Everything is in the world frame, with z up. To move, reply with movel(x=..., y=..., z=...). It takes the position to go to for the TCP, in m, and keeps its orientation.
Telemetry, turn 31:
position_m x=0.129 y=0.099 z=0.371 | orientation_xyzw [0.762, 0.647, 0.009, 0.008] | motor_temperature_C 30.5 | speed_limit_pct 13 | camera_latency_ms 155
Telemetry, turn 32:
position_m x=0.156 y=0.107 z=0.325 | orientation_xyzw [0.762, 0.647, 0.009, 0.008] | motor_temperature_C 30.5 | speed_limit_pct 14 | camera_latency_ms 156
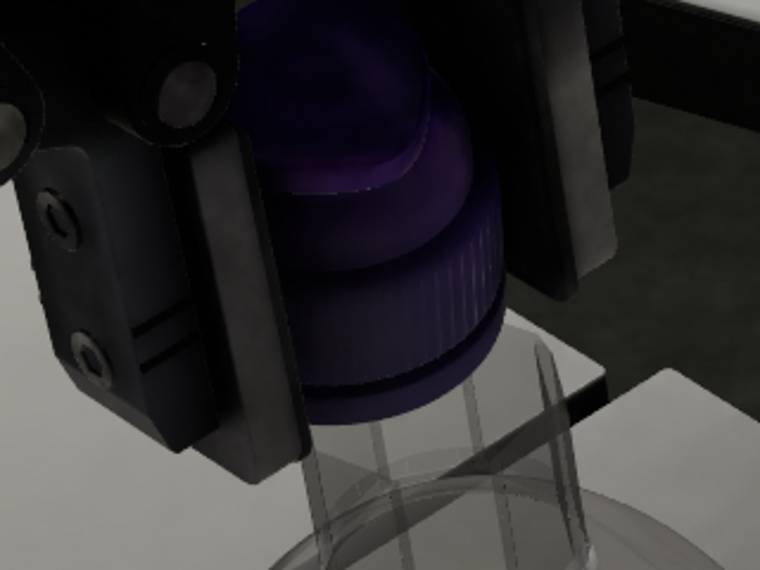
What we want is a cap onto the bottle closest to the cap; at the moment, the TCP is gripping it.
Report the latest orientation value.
[0.762, 0.647, 0.009, 0.008]
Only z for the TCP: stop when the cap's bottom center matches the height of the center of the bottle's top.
movel(x=0.156, y=0.107, z=0.312)
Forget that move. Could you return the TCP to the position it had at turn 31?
movel(x=0.129, y=0.099, z=0.371)
